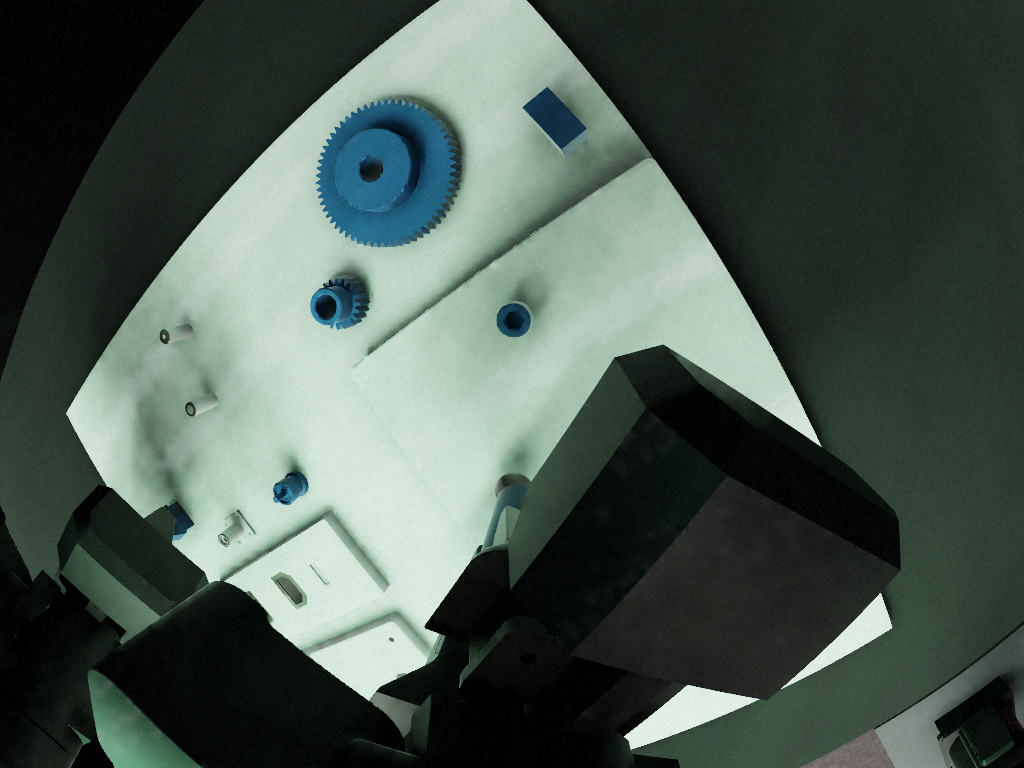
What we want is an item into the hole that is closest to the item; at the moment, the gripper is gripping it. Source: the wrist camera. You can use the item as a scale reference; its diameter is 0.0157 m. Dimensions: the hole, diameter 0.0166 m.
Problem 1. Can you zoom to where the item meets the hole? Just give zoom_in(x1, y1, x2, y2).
zoom_in(480, 460, 580, 560)
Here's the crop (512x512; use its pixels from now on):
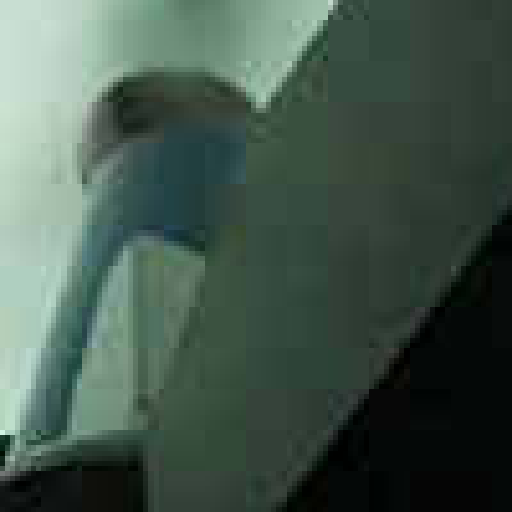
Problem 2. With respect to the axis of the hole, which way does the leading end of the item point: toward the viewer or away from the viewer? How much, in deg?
2° toward
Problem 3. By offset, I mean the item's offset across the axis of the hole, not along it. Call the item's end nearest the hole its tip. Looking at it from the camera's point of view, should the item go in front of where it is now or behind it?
behind
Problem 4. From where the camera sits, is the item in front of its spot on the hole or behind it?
in front
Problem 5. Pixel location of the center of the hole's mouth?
(177, 161)
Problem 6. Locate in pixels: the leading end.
(188, 213)
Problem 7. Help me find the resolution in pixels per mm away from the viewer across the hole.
10.8
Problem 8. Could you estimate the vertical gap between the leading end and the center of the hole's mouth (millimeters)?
13.0
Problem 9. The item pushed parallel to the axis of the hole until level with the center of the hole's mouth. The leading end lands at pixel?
(215, 142)
